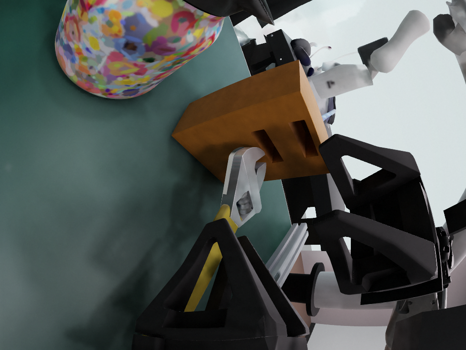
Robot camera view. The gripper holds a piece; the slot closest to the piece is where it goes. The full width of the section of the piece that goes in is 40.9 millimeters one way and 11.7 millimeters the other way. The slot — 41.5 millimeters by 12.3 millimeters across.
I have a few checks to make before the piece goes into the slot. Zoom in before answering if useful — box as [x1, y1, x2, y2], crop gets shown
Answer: [190, 70, 360, 240]
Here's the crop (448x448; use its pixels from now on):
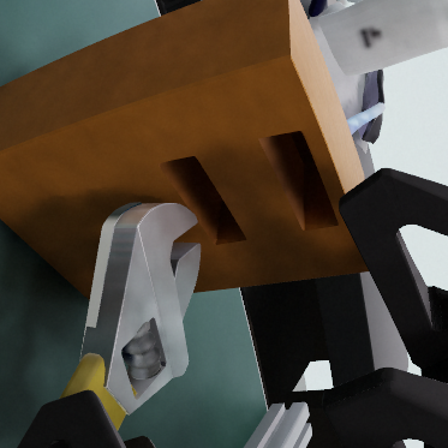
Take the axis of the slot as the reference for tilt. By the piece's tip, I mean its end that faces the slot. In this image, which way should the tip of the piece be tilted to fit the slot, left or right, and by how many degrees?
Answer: Left, 13 degrees
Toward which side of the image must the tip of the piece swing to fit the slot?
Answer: Left
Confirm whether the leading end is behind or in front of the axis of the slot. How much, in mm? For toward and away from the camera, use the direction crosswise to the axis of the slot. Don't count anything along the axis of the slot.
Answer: 4.4 mm behind
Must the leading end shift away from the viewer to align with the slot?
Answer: no
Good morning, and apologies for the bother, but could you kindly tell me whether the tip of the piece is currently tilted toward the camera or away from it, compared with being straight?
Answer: Away
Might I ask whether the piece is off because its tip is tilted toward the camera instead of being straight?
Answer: No
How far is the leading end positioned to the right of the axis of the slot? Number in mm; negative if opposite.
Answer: -6.6
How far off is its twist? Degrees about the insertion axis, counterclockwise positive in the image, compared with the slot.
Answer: -4
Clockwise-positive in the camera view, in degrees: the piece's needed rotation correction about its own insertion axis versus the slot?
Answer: -4°
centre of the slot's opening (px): x=205, y=204
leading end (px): x=182, y=214
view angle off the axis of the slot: 50°
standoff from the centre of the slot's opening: 2.3 mm
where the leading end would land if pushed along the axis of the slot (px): x=183, y=209
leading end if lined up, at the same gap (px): x=204, y=209
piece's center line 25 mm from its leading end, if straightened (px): x=169, y=280
